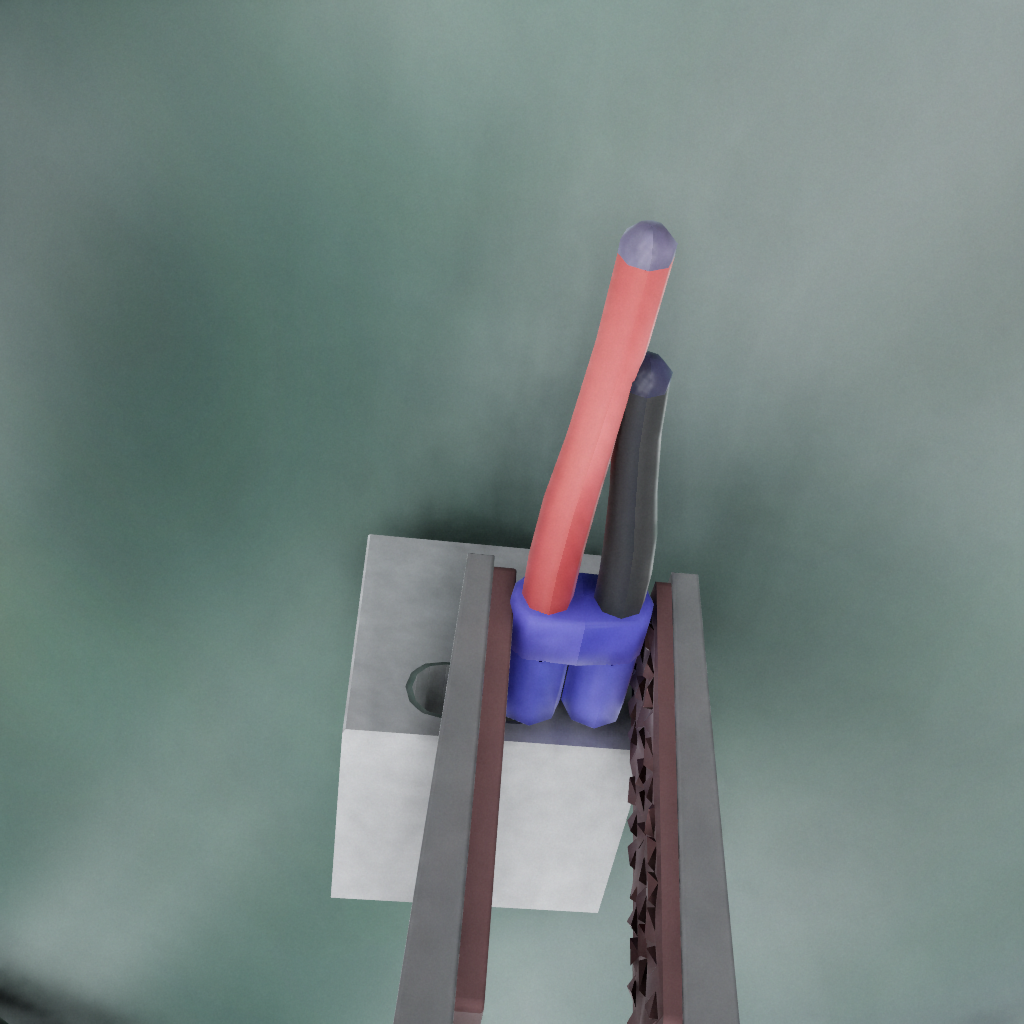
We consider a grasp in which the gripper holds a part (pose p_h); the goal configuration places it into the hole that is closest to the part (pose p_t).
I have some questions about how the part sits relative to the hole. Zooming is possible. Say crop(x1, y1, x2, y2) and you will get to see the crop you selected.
crop(360, 250, 910, 800)
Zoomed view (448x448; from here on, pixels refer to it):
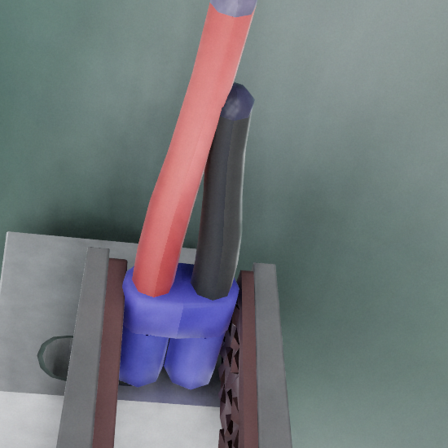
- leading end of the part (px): [162, 368]
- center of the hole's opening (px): [97, 360]
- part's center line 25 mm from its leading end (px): [182, 279]
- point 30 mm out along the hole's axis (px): [120, 224]
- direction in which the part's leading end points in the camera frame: [-0.09, 0.68, 0.73]
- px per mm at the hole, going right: 5.6
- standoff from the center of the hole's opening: 1.6 mm
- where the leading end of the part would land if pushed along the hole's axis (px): [161, 375]
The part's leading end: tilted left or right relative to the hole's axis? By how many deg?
1° right
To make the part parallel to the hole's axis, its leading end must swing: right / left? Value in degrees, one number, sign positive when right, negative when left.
-1
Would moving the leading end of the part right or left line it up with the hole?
left
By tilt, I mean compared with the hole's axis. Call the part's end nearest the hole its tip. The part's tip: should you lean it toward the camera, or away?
toward
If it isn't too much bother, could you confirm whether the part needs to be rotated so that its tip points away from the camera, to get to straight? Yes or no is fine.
No
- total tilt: 12°
